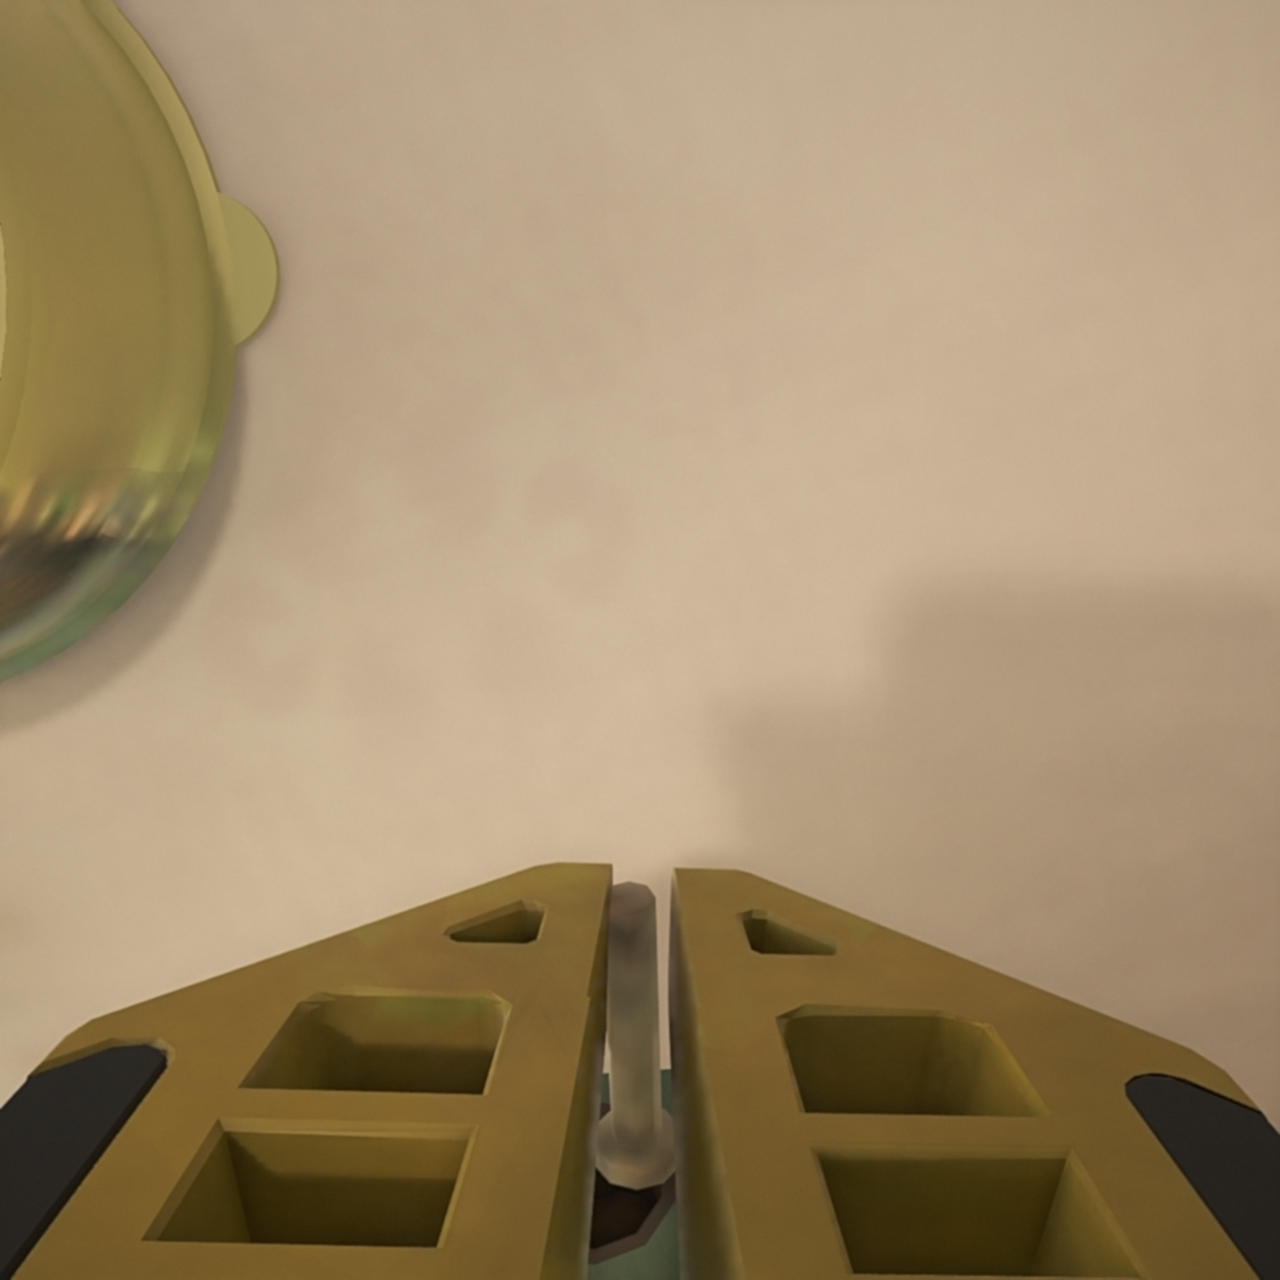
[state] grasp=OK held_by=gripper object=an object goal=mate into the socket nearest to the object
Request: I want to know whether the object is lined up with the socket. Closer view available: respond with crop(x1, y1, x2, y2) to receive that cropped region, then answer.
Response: crop(370, 760, 890, 1280)
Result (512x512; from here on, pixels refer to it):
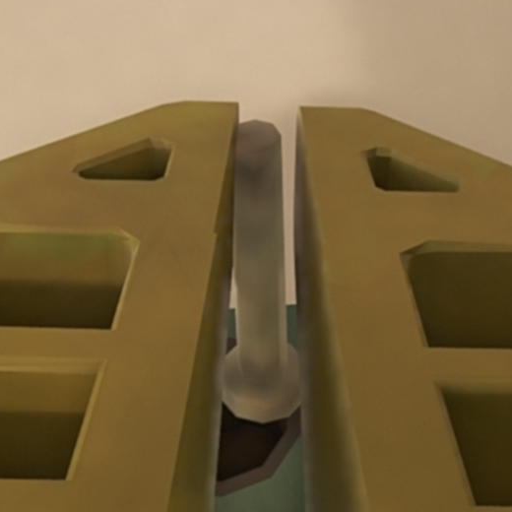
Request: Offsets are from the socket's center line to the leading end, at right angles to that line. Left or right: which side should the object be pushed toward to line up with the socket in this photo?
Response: left
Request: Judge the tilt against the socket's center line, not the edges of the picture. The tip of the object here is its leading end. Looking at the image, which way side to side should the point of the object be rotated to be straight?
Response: Right
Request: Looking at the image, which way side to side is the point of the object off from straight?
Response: Left
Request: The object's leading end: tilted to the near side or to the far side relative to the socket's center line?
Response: Near side
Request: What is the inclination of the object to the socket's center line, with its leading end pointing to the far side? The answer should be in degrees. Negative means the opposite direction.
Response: -17
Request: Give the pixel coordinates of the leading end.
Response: [263, 390]
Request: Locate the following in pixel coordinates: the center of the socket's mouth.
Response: [222, 413]
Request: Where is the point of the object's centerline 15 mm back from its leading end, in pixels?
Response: [258, 236]
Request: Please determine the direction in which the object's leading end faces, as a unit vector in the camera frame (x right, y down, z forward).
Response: [0.03, 0.91, 0.42]
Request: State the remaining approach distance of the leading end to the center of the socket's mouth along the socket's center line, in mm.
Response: 3.5 mm
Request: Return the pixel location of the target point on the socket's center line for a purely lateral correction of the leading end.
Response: [215, 393]
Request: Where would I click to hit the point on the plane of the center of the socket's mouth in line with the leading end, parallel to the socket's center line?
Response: [269, 409]
